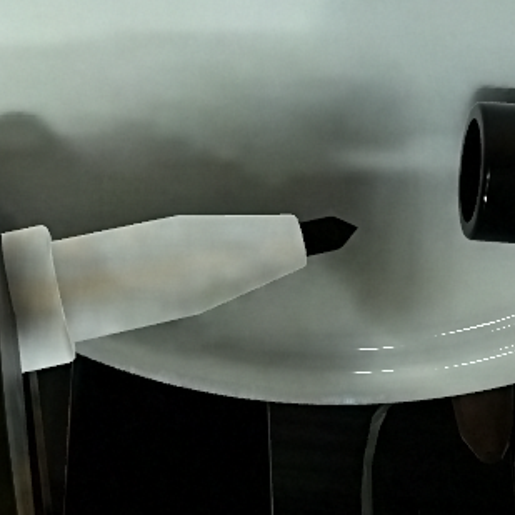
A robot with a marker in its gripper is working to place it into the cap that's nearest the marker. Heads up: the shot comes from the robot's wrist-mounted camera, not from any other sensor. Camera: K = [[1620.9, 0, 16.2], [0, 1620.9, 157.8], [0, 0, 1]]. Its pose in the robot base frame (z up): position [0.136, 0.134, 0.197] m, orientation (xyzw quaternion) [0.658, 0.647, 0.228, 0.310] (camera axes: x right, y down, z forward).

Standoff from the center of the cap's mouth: 8.0 mm
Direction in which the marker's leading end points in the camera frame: [0.97, -0.22, -0.06]
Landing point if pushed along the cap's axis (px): x=475, y=235
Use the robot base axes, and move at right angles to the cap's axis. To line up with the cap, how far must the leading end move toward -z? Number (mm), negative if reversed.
5.6
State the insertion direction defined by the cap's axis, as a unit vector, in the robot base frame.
[0.04, 1.00, 0.01]
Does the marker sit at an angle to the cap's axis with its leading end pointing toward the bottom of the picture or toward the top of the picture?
Up
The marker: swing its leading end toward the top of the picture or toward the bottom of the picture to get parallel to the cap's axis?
Down
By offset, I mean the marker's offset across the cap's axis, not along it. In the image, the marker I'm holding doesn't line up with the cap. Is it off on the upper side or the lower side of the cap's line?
lower
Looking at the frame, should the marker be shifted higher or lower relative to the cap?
Higher
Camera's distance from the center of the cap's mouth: 11.9 cm
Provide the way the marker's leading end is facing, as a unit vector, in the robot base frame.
[-0.14, 0.97, -0.21]
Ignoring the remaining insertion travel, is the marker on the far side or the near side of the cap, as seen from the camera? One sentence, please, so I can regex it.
It is on the near side.
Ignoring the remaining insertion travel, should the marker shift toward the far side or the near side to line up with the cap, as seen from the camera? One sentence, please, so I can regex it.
It should shift toward the far side.
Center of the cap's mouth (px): x=470, y=170
